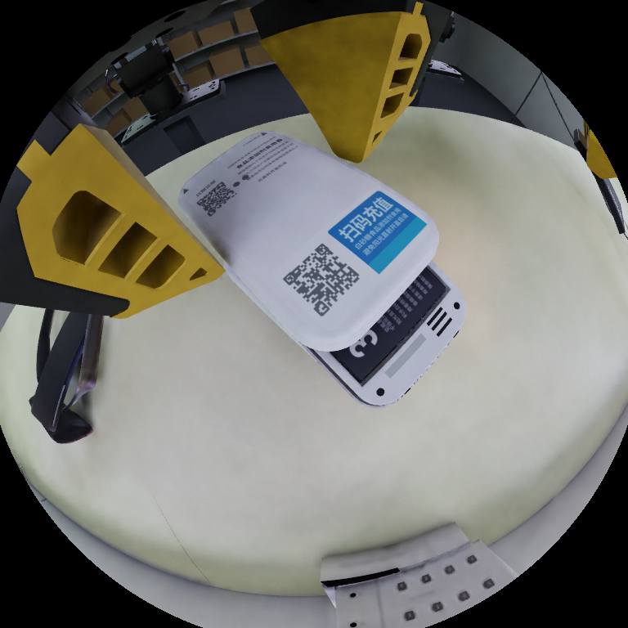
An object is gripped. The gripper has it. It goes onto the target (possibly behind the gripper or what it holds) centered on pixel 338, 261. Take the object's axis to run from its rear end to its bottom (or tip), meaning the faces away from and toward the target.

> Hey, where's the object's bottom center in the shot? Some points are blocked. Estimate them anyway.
(284, 203)

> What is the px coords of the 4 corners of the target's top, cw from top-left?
(231, 244), (317, 175), (448, 287), (360, 382)

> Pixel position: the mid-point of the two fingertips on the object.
(290, 204)

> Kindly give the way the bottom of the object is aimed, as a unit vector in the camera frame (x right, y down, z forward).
[0.12, 0.25, 0.96]

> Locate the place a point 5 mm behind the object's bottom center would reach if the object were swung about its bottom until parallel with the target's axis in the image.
(282, 195)

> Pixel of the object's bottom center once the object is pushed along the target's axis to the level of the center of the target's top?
(288, 216)

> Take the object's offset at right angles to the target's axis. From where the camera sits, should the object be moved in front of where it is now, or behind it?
in front

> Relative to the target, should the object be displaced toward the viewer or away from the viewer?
Toward the viewer

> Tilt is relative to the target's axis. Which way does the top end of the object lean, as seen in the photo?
Left

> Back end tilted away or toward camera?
away

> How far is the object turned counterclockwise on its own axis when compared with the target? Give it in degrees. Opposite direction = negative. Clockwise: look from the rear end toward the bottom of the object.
1.2

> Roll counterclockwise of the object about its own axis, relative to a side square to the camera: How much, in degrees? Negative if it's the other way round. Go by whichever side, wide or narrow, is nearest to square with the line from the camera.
26.6
